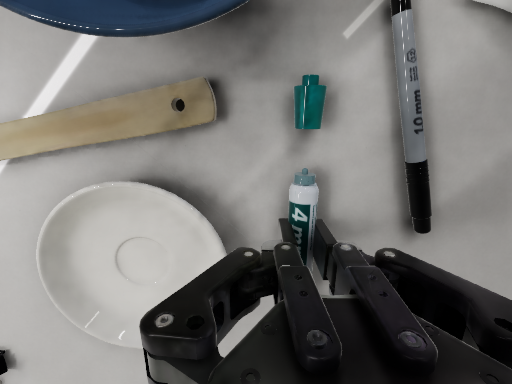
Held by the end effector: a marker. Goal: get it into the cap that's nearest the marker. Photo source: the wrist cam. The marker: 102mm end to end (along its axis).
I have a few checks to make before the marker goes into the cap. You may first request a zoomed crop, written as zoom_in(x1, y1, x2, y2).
zoom_in(210, 70, 360, 220)
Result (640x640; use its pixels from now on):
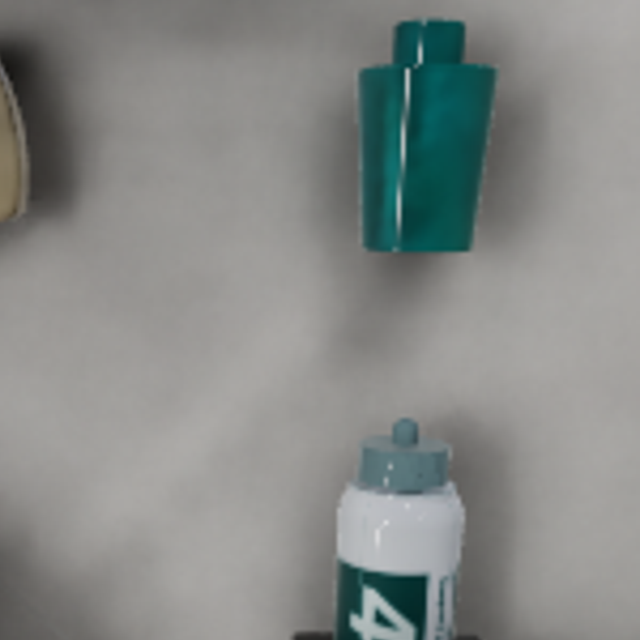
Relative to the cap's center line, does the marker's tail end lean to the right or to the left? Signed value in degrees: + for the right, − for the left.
0
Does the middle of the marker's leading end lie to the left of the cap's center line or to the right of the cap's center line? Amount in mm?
0 mm
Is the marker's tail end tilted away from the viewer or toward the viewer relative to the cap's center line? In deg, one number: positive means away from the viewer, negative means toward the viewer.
-1
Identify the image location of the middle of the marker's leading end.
(406, 417)
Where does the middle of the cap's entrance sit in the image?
(416, 249)
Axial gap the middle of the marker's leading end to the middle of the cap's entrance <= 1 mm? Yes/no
No
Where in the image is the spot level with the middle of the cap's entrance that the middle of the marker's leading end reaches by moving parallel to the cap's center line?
(416, 250)
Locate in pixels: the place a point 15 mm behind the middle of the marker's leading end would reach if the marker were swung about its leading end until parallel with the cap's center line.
(400, 521)
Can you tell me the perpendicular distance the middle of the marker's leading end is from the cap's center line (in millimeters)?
3
